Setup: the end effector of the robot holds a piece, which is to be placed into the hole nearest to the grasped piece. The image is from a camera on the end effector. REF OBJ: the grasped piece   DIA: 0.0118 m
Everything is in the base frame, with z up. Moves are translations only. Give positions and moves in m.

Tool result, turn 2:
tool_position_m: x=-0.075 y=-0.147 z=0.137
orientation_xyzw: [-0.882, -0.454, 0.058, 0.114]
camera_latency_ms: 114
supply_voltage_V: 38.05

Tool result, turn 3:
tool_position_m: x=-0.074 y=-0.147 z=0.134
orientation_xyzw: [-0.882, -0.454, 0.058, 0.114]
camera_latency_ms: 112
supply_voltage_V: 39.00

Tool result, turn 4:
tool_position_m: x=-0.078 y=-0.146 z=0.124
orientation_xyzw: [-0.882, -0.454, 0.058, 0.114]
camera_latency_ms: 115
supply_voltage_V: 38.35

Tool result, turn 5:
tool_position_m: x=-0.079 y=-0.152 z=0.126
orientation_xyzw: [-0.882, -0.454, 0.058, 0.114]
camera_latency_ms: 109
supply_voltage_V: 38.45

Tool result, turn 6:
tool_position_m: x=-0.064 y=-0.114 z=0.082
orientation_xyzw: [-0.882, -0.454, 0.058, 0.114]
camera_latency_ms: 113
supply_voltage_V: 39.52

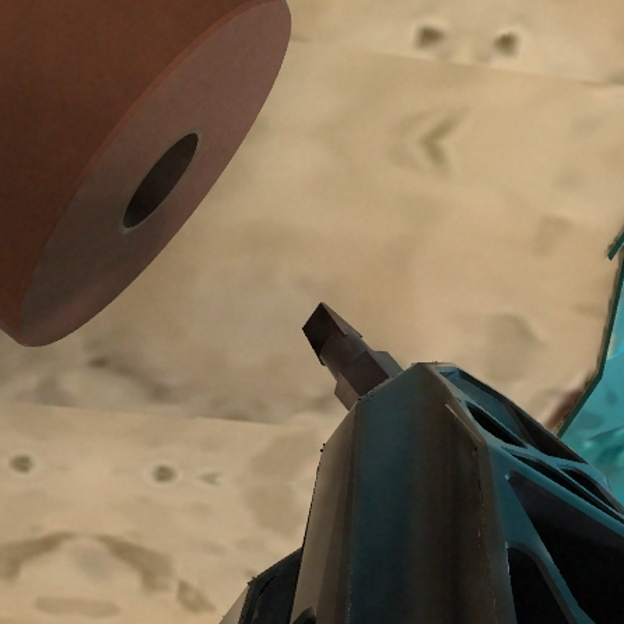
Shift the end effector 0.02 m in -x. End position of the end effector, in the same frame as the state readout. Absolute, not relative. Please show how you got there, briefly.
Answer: Now at x=-0.064 y=-0.114 z=0.082
Move by x=-0.020 y=0.000 z=0.000
x: -0.064 - 0.020 = -0.084
y: -0.114 + 0.000 = -0.114
z: 0.082 + 0.000 = 0.082
=> x=-0.084 y=-0.114 z=0.082
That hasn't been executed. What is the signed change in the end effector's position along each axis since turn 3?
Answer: x=0.010 y=0.033 z=-0.052
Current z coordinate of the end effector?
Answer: 0.082
